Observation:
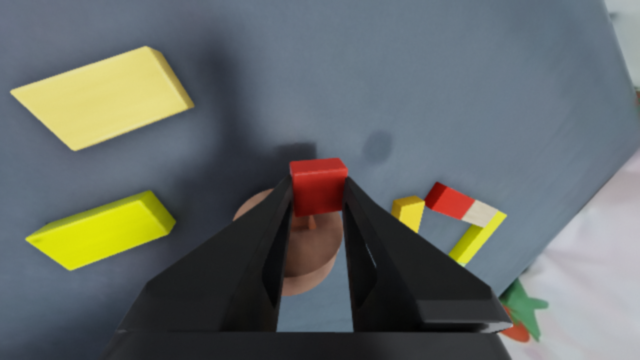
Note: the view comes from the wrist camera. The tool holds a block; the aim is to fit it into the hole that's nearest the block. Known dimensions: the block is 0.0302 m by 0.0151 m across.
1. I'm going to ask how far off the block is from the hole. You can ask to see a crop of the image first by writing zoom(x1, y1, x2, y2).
zoom(210, 130, 390, 310)
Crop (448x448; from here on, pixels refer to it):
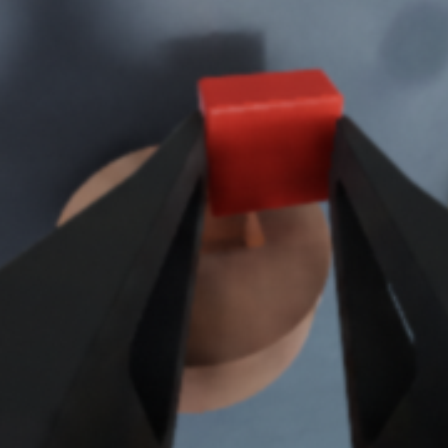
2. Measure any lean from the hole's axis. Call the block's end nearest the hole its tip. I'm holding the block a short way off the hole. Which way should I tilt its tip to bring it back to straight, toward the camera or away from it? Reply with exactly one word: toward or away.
away
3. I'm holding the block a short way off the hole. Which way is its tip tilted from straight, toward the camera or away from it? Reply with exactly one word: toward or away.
toward
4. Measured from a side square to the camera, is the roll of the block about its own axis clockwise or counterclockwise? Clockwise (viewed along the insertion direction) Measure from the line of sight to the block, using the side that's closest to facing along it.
Counterclockwise
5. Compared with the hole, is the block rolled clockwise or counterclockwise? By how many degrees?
Clockwise, 2°
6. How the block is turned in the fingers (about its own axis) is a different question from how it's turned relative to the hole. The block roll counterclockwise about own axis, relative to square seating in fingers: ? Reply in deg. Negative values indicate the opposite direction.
14
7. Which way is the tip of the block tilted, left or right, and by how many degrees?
Right, 6 degrees
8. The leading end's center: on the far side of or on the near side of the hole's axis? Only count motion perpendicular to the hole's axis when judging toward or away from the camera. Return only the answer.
Far side
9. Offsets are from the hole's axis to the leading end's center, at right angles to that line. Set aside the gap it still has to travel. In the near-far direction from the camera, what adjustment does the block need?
Move it nearer the camera.
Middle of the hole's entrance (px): [198, 227]
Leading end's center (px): [266, 191]
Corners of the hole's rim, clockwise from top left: [133, 210], [250, 196], [265, 244], [137, 264]
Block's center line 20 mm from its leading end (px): [268, 125]
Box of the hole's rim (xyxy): [133, 196, 265, 264]
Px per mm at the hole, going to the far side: 3.0
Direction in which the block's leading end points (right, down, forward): [-0.03, 0.85, 0.53]
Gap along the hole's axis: 14 mm
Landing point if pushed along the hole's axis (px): [260, 227]
